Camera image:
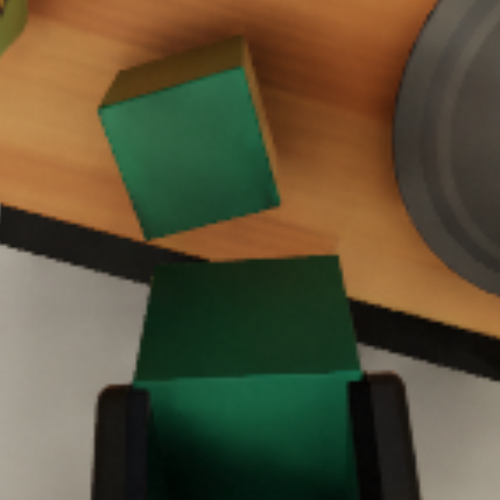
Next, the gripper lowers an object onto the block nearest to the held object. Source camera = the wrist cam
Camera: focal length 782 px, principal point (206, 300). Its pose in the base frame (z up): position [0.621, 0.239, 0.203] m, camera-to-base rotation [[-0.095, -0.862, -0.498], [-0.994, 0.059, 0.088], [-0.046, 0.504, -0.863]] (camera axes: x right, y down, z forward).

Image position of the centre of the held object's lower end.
(251, 332)
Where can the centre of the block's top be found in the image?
(191, 159)
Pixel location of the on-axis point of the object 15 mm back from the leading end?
(251, 389)
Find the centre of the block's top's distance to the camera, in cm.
15.6 cm
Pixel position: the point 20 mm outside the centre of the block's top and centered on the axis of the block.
(183, 199)
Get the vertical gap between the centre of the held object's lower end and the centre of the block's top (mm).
35
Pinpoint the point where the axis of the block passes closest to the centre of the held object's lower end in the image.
(177, 236)
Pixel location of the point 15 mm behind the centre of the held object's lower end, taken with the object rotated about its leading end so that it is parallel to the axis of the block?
(251, 385)
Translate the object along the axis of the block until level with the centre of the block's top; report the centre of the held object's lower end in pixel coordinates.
(250, 241)
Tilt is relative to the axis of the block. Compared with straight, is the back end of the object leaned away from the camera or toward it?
Away from the camera
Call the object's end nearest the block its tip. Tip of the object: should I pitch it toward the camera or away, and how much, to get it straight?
Away, 3°
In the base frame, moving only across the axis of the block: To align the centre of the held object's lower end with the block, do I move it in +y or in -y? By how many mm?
10 mm +y
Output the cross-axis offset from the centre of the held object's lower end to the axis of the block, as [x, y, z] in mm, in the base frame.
[18.6, 10.4, 0.0]
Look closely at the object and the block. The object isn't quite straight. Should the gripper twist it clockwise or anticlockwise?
anticlockwise
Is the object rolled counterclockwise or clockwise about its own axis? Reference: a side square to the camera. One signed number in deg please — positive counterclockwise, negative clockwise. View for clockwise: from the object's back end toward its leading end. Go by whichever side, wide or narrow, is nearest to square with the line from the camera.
3
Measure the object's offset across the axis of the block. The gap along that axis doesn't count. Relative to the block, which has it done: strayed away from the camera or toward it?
away
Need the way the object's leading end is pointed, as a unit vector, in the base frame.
[0.06, 0.00, -1.00]
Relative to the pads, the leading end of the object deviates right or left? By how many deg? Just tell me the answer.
1° right
